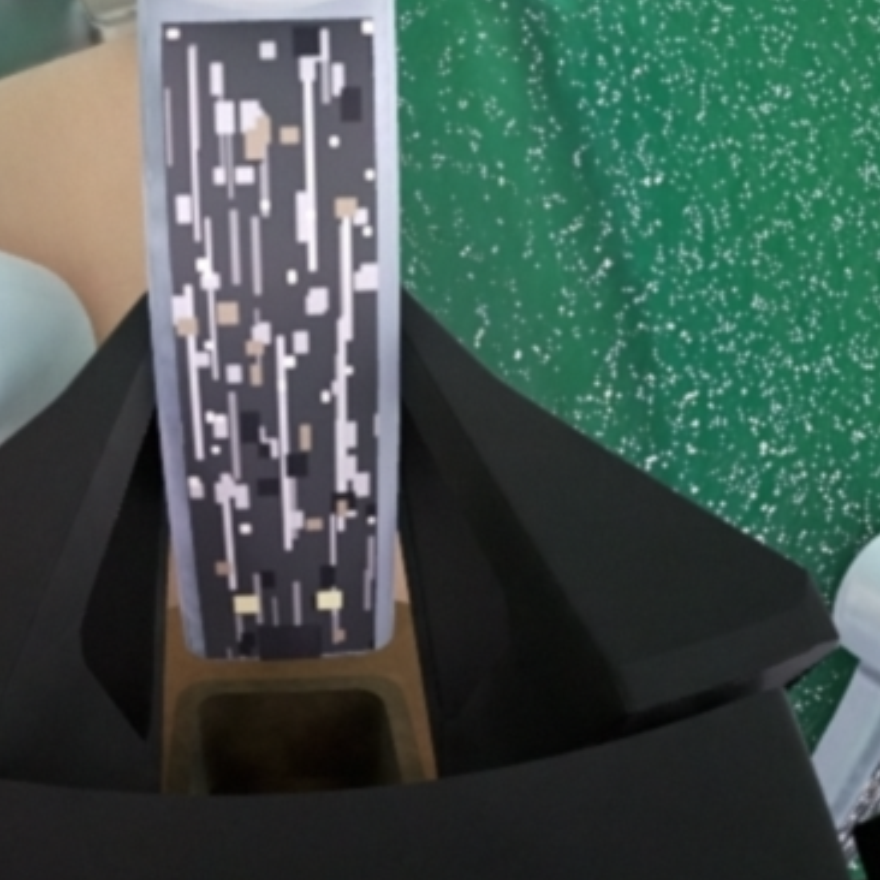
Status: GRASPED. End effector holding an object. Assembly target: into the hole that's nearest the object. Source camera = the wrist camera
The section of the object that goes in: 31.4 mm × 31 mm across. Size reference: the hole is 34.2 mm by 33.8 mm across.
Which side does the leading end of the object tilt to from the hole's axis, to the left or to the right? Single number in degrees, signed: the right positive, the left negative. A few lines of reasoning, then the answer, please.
Leading end at (286, 599)
50 mm back along its center line: (273, 315)
If it were straight, that would be at (280, 316)
The difference has a component of 6.7 px to the left
At about 7.23 px/mm, that's 6.7 / 7.23 = 0.9 mm
Its back end leans asin(0.9 / 50) = 1° that way, so its leading end points to the right
So: 1
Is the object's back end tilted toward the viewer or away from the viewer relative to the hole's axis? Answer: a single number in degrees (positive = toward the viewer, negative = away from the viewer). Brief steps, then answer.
If it were straight, the object would be seen about 50° from end-on
It's seen about 51° from end-on
Its back end leans 51 - 50 = 1° away from the viewer, so its leading end points toward the viewer
So: -1
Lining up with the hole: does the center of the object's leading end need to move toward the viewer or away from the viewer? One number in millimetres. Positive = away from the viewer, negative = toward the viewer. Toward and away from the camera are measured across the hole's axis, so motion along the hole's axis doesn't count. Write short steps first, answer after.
Leading end at (286, 599), hole at (294, 757)
Gap along the axis ≈ 28.4 mm
Pushed straight in, it lands at (289, 709)
Its miss has a component of 47.9 px away from the viewer
Scale that way ≈ 3.96 px/mm
Offset = 47.9 / 3.96 = 12.1 mm
So: -12.1
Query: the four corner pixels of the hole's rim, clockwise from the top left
(197, 692), (382, 686), (411, 824), (185, 833)
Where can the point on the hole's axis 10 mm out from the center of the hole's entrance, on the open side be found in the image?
(293, 722)
